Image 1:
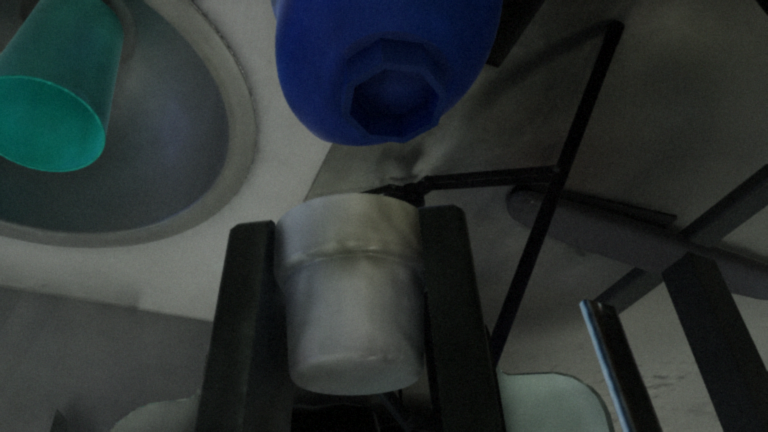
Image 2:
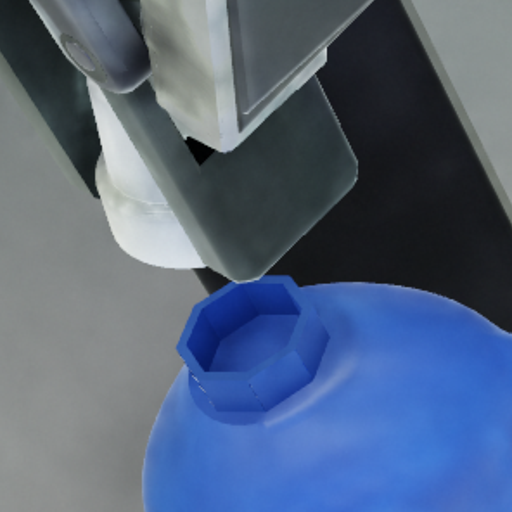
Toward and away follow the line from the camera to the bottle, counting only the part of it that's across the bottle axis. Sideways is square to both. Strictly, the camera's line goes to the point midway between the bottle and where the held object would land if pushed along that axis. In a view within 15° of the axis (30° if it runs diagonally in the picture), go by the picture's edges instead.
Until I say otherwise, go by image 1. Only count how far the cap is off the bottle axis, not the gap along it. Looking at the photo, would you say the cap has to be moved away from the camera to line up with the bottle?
No

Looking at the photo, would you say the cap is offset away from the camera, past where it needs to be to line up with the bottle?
Yes

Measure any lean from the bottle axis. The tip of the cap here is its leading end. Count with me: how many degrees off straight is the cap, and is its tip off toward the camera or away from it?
11.7 degrees, toward the camera.

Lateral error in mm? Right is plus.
-8.3 mm
